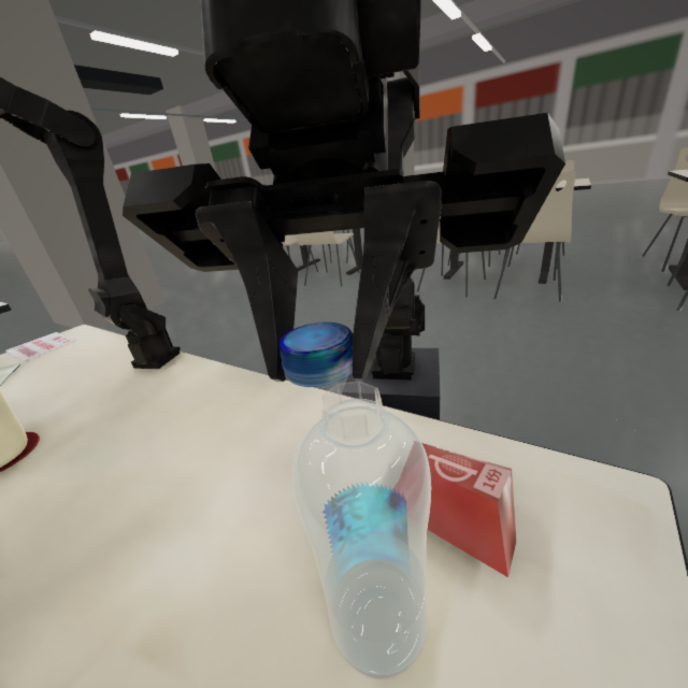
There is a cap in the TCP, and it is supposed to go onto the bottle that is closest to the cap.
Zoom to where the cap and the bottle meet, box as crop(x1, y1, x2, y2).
crop(250, 300, 420, 470)
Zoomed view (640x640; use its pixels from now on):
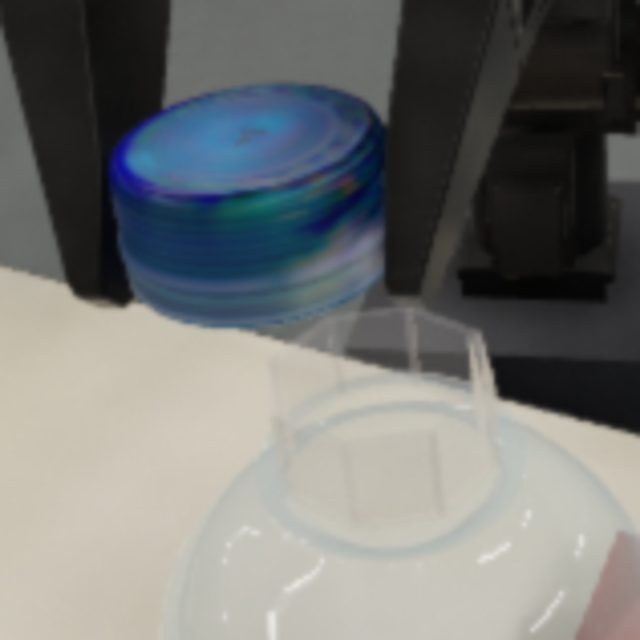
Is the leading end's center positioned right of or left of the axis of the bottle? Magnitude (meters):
left, 0.0109 m
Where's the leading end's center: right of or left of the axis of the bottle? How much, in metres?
left, 0.0109 m
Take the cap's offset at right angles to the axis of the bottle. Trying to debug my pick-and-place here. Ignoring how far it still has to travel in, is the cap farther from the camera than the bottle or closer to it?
Farther
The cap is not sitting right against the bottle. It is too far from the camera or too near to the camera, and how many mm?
Too far from the camera, by 9.7 mm.
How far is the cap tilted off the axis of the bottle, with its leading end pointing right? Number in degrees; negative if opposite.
0
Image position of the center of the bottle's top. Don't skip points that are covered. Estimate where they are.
[376, 371]
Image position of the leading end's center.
[265, 252]
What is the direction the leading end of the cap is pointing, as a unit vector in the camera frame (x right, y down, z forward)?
[0.12, 0.89, 0.45]
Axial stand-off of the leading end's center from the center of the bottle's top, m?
0.0123 m
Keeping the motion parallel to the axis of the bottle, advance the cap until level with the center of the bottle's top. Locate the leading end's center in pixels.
[279, 338]
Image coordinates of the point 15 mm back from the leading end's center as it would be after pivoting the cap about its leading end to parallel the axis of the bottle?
[246, 139]
